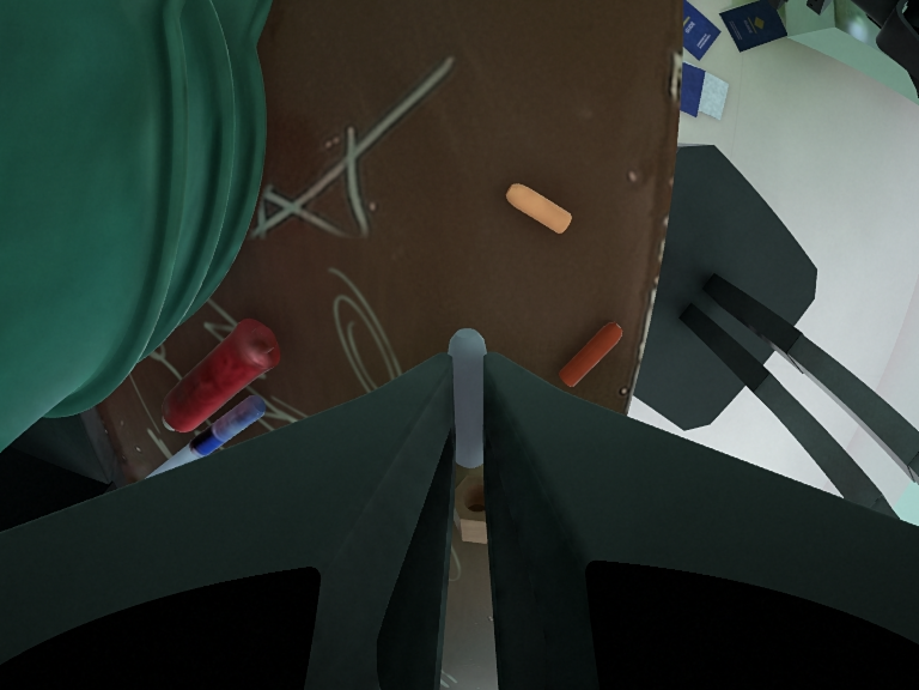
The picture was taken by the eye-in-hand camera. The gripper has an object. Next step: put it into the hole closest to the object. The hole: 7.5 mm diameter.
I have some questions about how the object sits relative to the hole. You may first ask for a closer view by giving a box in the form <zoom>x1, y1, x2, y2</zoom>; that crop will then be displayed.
<zoom>340, 300, 620, 580</zoom>
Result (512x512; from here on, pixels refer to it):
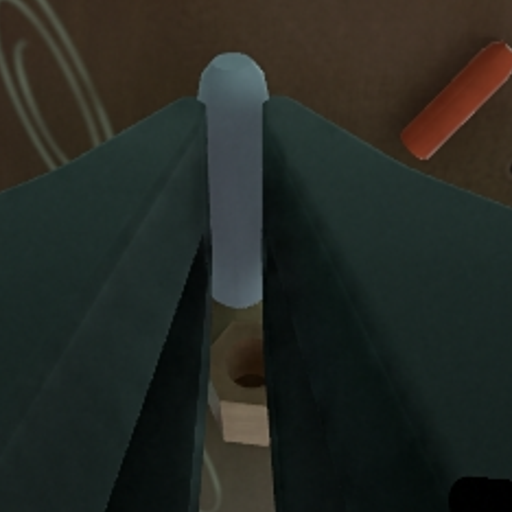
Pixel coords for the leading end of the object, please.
(238, 290)
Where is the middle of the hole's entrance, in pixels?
(251, 362)
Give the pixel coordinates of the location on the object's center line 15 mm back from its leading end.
(235, 179)
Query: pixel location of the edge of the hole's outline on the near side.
(252, 388)
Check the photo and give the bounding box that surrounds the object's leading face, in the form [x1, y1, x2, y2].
[208, 270, 269, 311]
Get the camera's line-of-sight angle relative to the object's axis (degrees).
47
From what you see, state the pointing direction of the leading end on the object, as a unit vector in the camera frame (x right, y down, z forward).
[0.04, 0.88, 0.47]
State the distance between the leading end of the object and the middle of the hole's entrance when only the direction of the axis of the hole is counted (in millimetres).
26.1
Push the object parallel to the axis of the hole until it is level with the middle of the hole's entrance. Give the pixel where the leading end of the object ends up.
(240, 364)
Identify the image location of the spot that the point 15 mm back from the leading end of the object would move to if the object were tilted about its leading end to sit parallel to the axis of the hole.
(237, 225)
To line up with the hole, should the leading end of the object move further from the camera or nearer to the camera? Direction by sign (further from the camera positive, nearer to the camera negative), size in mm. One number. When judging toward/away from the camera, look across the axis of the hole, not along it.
0.3
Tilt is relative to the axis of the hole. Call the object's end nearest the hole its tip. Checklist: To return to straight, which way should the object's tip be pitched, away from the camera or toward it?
The tip should be pitched 23° away from the camera.
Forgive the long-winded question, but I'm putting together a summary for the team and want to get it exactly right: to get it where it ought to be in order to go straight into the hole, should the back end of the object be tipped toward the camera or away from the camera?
Toward
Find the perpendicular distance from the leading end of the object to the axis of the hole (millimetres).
1.6
